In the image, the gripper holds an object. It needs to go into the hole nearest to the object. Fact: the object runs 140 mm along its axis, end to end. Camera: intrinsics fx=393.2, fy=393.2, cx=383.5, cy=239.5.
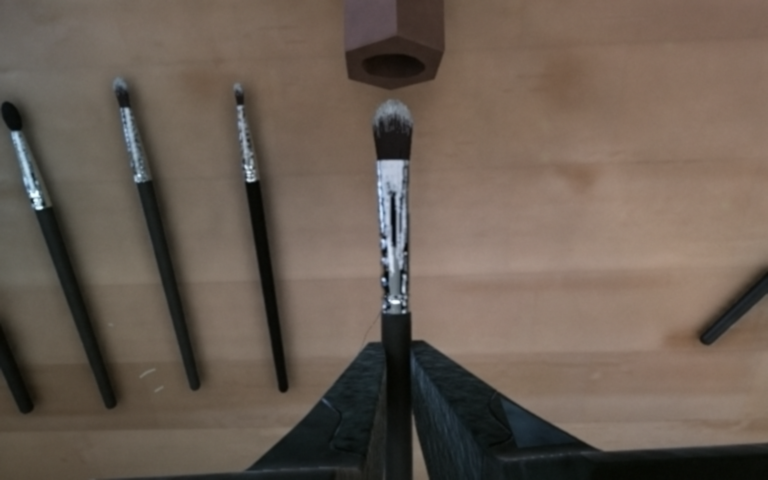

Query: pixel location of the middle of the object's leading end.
[391, 99]
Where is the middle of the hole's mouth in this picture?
[393, 66]
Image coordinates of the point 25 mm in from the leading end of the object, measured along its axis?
[393, 200]
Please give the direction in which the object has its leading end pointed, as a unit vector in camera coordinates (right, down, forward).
[-0.02, -1.00, -0.07]
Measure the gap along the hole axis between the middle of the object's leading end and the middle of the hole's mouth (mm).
8.3
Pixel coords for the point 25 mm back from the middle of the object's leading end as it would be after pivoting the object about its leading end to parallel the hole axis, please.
[393, 199]
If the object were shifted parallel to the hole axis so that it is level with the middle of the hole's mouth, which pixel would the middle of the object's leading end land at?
[391, 66]
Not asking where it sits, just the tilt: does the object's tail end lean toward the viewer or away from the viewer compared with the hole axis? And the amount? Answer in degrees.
8° away
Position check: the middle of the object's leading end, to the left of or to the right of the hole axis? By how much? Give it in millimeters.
0.5 mm left
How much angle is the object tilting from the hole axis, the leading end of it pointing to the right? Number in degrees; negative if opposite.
0
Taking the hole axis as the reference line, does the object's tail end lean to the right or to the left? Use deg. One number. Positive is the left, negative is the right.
0
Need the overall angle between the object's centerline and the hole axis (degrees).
8
